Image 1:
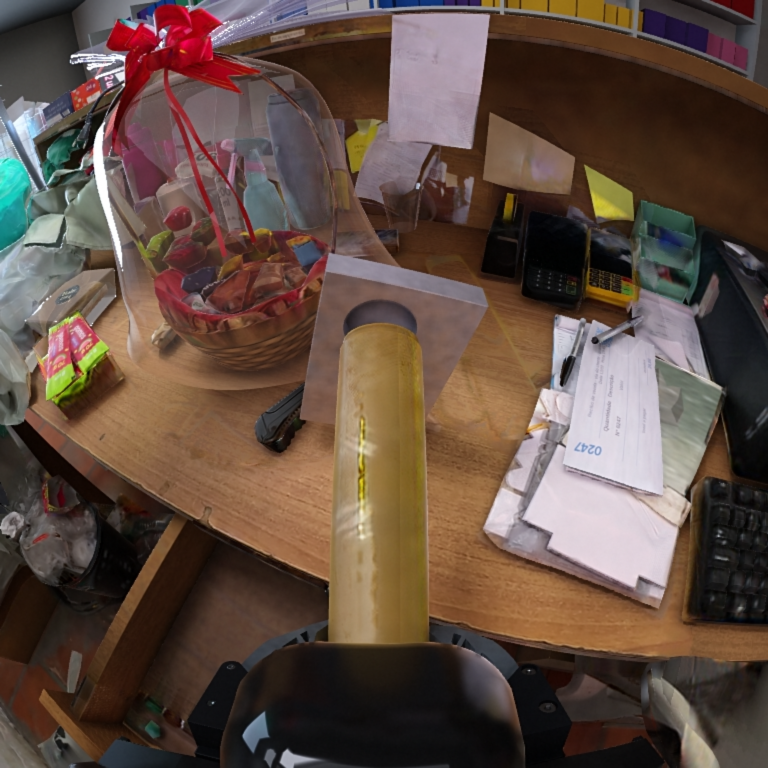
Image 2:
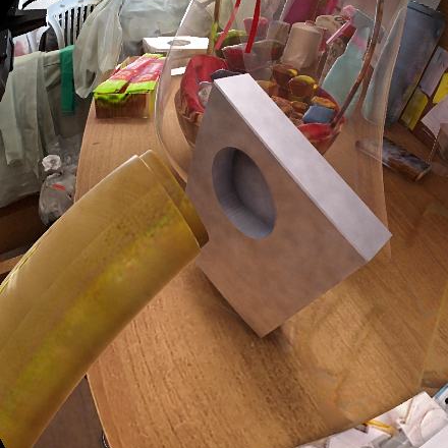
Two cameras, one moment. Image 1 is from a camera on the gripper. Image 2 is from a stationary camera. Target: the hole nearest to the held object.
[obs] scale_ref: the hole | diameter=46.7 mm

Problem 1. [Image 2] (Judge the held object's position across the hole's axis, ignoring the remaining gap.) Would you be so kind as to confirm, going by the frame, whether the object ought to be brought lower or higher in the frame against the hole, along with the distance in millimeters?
Lower, 11.7 mm
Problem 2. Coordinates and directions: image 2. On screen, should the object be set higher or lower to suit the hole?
lower
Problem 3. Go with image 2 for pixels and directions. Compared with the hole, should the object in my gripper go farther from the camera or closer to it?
It should go farther from the camera.
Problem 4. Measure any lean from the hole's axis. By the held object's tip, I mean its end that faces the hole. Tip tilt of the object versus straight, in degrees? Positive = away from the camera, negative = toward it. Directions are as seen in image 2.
-12°
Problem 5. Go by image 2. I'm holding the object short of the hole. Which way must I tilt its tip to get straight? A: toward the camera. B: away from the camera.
B
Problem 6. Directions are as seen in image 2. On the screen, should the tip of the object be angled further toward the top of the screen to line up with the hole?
No
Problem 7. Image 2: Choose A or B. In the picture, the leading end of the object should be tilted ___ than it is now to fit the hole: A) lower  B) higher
A
